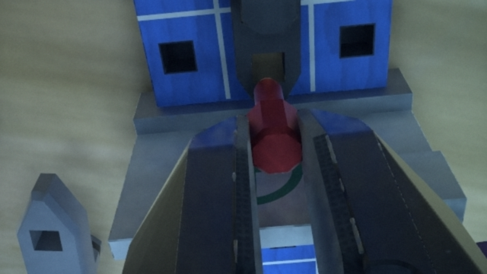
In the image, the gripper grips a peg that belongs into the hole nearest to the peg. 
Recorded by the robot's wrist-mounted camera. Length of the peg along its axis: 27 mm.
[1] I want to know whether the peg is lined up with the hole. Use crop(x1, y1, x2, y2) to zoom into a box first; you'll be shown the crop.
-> crop(180, 40, 360, 220)
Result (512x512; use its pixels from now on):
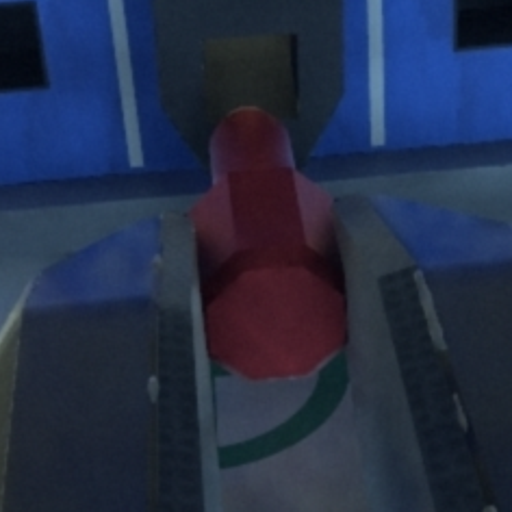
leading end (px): [246, 128]
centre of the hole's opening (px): [251, 79]
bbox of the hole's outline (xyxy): [200, 32, 299, 124]
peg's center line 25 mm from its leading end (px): [273, 307]
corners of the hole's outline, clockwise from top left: [200, 39], [297, 32], [299, 118], [206, 124]
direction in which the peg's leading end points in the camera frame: [-0.03, -0.57, 0.82]
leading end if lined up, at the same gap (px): [251, 86]
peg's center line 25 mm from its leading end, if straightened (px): [264, 309]
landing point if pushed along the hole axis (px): [246, 120]

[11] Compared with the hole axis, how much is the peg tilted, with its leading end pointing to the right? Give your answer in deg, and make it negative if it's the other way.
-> -1.4

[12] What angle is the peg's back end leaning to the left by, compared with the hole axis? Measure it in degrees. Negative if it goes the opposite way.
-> -1.4

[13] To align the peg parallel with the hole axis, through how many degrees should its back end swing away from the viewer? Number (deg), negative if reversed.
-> 0.3

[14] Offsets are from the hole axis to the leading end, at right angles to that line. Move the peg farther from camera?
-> No

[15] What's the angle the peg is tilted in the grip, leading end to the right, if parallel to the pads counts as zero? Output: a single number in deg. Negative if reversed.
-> -0.2
